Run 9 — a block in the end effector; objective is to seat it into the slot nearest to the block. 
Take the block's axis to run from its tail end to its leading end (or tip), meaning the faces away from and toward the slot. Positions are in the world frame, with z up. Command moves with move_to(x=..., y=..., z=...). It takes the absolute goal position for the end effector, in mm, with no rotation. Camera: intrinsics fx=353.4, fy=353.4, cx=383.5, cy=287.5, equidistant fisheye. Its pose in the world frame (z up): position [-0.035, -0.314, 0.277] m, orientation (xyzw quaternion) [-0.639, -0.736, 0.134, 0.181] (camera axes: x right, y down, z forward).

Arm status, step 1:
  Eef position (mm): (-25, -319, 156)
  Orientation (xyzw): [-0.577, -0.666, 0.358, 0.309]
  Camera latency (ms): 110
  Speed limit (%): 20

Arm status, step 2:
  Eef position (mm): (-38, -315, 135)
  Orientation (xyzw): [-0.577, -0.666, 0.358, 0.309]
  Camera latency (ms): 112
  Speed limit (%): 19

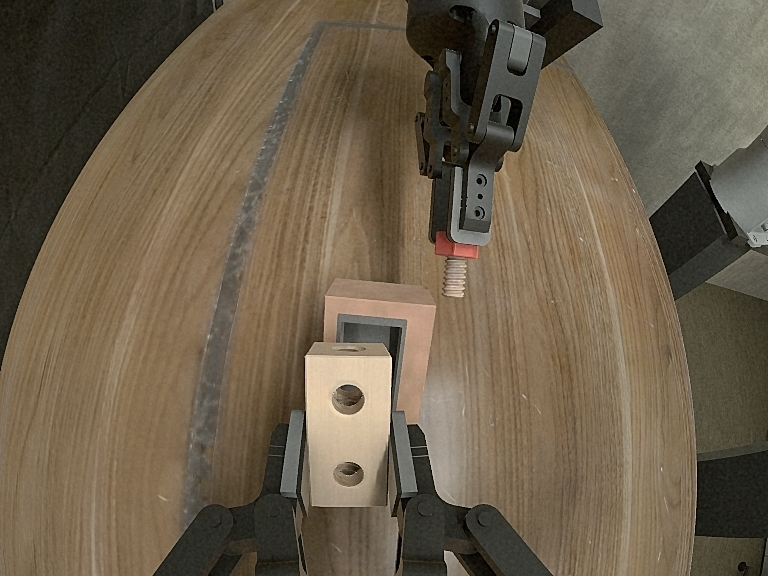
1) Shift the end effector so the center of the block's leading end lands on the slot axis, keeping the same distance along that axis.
move_to(x=-36, y=-308, z=133)
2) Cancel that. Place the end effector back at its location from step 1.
move_to(x=-25, y=-319, z=156)
